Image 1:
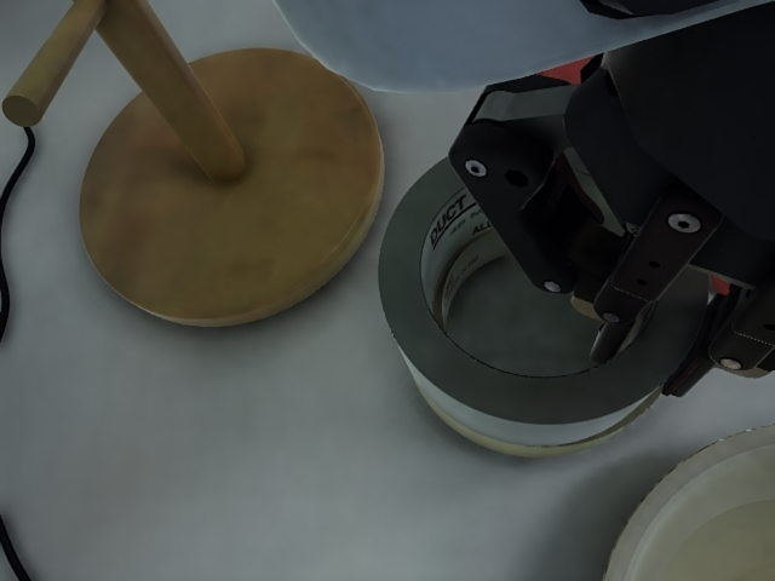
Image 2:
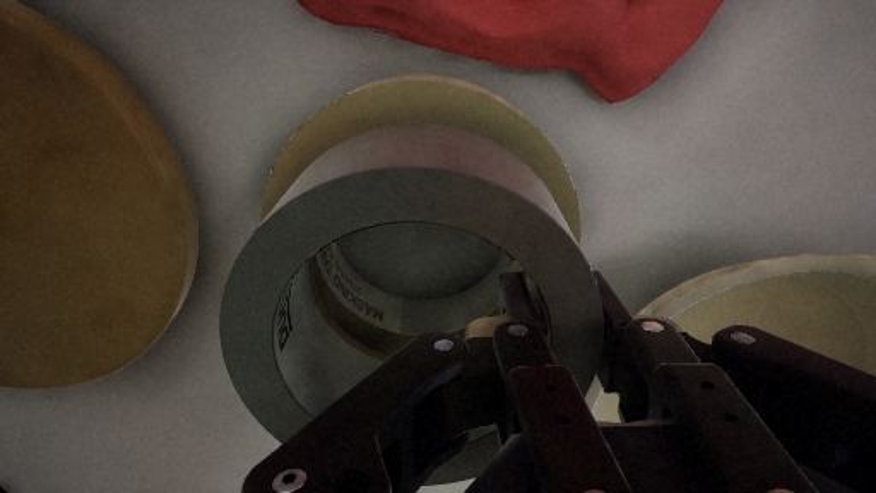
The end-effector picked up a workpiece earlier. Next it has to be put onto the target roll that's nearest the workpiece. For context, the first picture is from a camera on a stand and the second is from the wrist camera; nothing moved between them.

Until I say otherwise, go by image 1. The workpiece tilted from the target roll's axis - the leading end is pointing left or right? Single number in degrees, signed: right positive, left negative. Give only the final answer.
-1
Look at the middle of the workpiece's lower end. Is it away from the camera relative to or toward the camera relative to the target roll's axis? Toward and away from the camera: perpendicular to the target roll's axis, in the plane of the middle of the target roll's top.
toward
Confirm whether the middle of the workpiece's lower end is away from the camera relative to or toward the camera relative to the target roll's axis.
toward
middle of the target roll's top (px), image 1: (535, 303)
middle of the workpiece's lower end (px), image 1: (528, 312)
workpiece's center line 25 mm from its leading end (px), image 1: (533, 288)
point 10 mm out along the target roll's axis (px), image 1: (537, 294)
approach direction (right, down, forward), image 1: [0.16, 0.37, 0.91]
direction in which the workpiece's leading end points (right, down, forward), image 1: [0.15, 0.37, 0.92]
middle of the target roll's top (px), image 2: (420, 246)
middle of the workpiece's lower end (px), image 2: (419, 270)
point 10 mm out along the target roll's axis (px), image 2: (419, 258)
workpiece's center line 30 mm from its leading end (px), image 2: (416, 316)
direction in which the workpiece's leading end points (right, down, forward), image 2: [0.00, -0.42, 0.91]
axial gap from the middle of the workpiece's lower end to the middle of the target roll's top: 6 mm
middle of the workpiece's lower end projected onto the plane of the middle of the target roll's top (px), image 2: (420, 263)
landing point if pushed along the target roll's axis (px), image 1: (528, 317)
